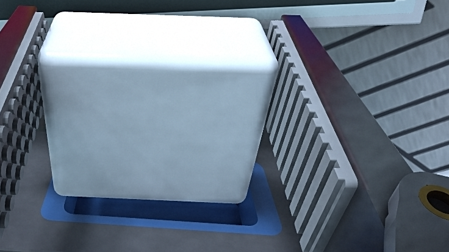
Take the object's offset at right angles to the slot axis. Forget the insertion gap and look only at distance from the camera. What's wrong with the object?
Too close to the camera.

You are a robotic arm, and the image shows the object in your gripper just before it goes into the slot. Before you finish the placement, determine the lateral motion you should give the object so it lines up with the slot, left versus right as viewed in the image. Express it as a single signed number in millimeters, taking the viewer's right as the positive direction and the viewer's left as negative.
+3.9 mm

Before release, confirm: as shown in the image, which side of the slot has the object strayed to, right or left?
Left

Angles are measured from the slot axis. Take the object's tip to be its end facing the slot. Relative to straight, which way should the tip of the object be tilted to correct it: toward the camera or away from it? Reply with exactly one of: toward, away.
toward

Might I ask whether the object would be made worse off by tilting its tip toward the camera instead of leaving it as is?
No

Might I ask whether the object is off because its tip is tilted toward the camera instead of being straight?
No
